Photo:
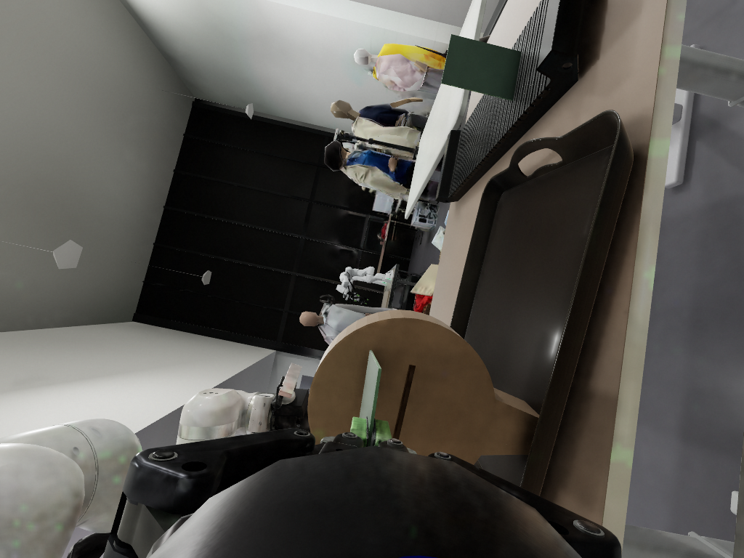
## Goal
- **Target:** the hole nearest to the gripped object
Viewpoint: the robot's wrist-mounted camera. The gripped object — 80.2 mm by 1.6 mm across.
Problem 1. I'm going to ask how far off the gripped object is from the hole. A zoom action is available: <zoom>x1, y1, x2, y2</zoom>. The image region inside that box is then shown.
<zoom>240, 270, 470, 500</zoom>
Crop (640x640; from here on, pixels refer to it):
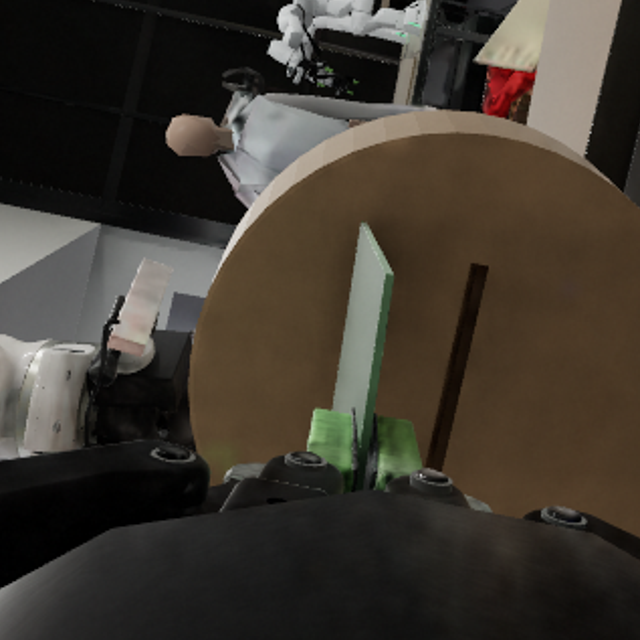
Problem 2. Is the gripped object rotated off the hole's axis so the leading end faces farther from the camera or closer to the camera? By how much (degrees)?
farther, 14 degrees
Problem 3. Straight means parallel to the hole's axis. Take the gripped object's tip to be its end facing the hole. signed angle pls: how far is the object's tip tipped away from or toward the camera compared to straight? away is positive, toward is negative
+14°
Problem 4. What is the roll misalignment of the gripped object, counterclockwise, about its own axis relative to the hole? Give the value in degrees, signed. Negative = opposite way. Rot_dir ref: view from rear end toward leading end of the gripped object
3
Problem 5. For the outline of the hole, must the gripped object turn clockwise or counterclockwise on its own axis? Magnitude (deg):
clockwise, 3 degrees
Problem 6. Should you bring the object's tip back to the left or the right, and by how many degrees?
The right, 3°
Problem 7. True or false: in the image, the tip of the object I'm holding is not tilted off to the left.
False
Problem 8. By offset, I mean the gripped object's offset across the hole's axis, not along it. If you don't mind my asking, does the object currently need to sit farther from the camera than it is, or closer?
farther
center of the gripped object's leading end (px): x=342, y=357
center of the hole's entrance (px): x=451, y=392
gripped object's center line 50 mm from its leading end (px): x=345, y=404
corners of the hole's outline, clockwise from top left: x=471, y=262, x=489, y=266, x=431, y=517, x=414, y=514
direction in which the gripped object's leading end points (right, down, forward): [-0.04, 0.15, 0.99]
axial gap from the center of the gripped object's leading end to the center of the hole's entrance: 12.2 mm
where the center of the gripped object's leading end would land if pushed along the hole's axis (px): x=343, y=339
